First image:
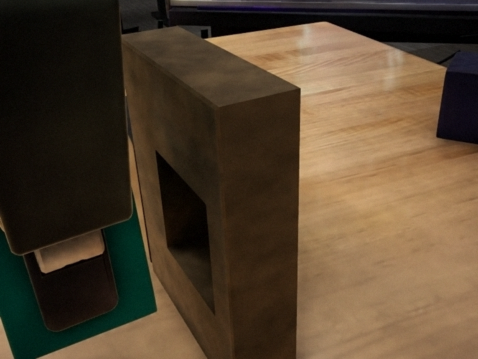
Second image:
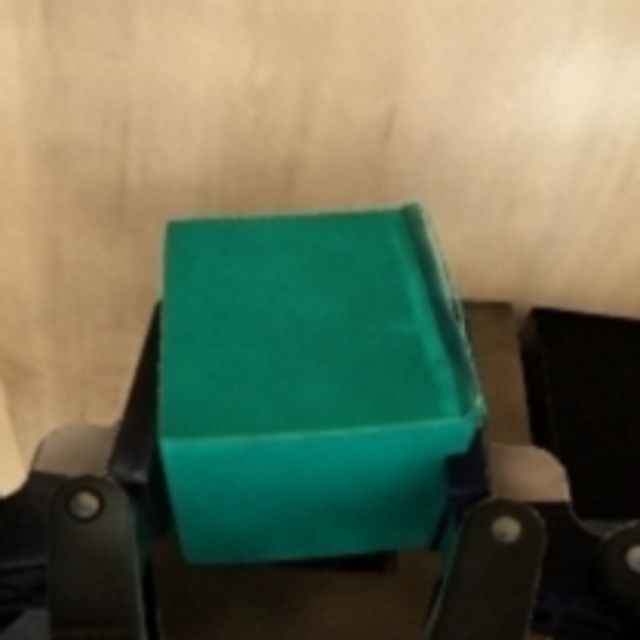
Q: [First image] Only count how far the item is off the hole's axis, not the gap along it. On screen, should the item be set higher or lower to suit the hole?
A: lower
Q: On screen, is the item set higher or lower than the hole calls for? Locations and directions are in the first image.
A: higher
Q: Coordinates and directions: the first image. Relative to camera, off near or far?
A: Near
